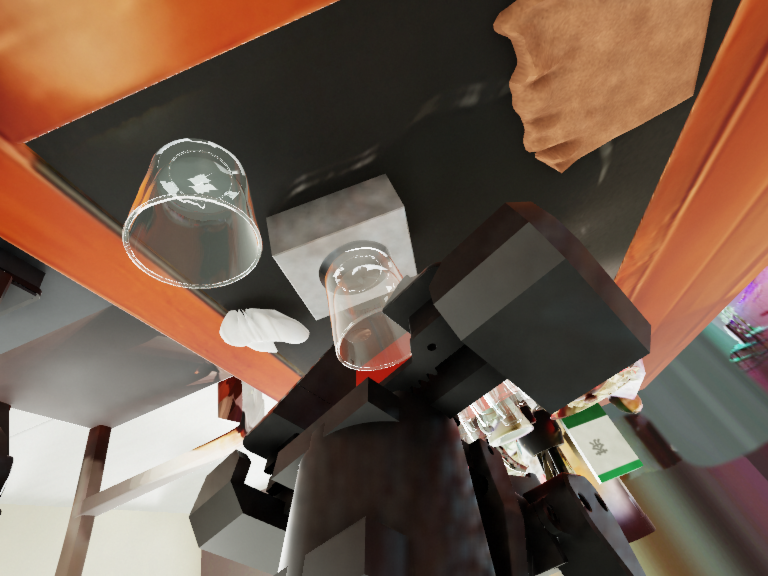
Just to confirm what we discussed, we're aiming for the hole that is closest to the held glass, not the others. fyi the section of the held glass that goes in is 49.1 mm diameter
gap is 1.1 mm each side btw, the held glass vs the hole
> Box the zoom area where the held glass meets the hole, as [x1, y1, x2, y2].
[250, 190, 440, 380]
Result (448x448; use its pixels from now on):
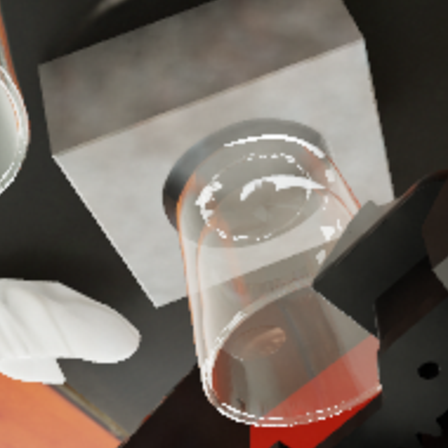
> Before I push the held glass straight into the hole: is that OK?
No. Tilt the held glass's tail end 5 deg away from the camera, pivoting on its leading end. Then push it straight in.
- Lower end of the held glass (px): [255, 197]
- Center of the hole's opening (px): [250, 187]
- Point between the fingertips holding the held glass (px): [301, 283]
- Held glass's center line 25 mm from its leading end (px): [280, 258]
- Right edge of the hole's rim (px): [335, 157]
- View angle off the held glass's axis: 44 deg
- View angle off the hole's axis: 48 deg
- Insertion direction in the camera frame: [-0.30, -0.73, 0.61]
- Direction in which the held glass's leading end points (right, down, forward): [-0.31, -0.67, 0.67]
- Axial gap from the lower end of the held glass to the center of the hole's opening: 4.2 mm
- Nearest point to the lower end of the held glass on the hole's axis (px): [254, 198]
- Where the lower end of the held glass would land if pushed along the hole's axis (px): [252, 186]
